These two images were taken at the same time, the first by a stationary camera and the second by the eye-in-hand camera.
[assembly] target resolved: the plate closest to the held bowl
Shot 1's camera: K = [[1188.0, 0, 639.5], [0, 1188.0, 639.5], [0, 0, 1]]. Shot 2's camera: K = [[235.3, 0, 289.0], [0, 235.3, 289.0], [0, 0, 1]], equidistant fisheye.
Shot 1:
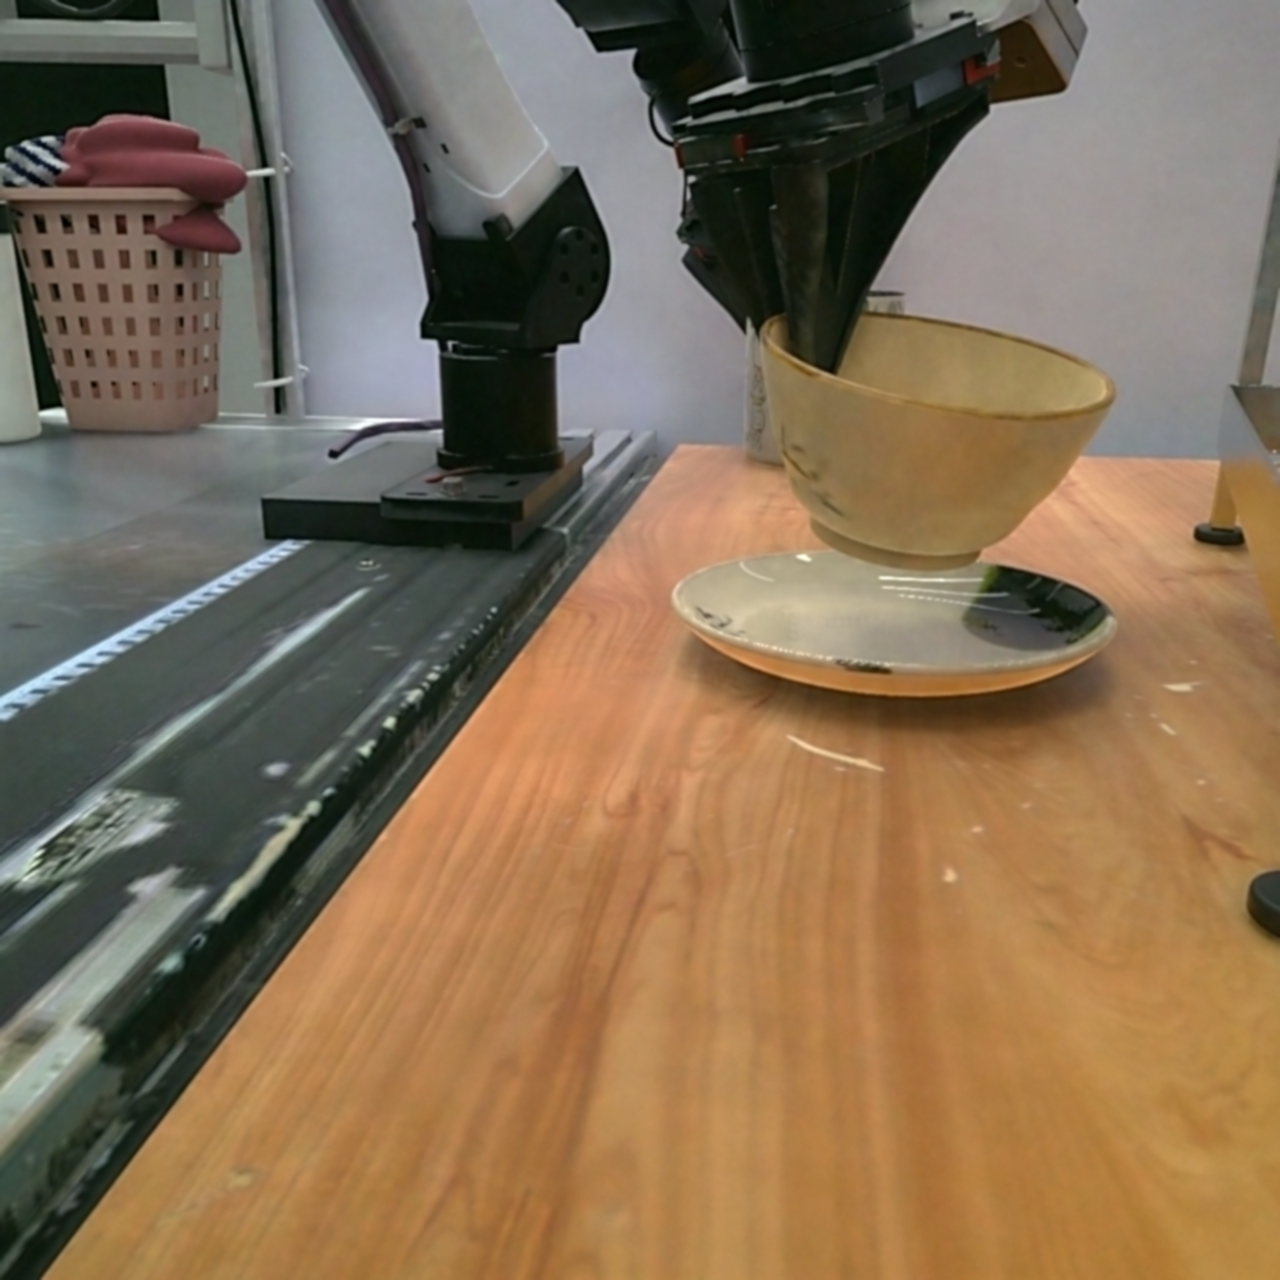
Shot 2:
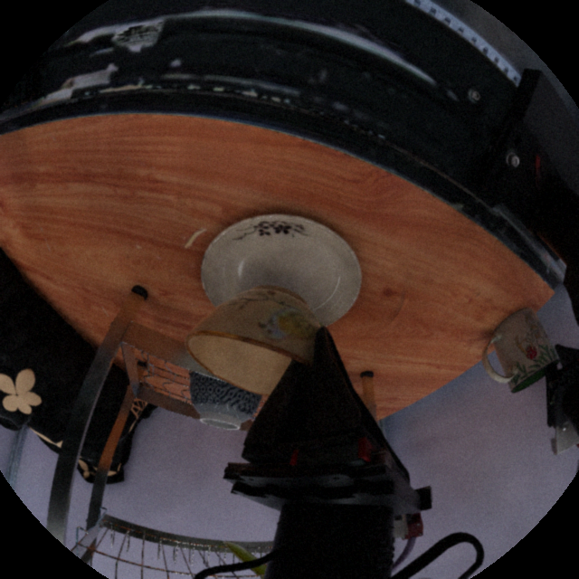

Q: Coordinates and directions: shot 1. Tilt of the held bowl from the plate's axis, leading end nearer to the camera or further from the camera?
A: further
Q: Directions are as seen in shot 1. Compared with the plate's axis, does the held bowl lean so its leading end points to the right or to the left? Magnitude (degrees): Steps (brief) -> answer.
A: Leading end at (893, 536)
50 mm back along its center line: (924, 394)
If it were straight, that would be at (904, 389)
The difference has a component of 19.9 px to the right
At about 3.12 px/mm, that's 19.9 / 3.12 = 6.4 mm
Its rear end leans asin(6.4 / 50) = 7° that way, so its leading end points to the left
Final answer: left, 7°
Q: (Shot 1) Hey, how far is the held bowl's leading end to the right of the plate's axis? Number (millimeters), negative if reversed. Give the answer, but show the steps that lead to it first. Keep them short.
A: Leading end at (893, 536), plate at (886, 601)
Gap along the axis ≈ 23.6 mm
Pushed straight in, it lands at (889, 602)
Its miss has a component of 2.3 px to the right
Scale that way ≈ 2.91 px/mm
Offset = 2.3 / 2.91 = 0.8 mm
Final answer: 0.8
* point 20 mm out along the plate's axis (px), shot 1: (890, 545)
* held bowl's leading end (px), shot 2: (277, 307)
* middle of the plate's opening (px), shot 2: (281, 288)
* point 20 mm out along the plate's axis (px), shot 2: (279, 304)
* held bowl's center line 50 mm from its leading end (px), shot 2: (260, 359)
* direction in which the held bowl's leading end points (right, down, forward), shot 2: [0.23, -0.73, 0.64]
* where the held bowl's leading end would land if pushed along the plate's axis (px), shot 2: (279, 288)
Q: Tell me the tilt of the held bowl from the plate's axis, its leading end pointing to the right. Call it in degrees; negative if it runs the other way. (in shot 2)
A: 10
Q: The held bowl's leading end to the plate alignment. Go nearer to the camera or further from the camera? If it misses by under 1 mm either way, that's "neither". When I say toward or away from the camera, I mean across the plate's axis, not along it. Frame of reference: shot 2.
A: neither
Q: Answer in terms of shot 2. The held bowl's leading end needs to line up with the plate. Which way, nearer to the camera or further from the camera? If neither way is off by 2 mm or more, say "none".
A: none
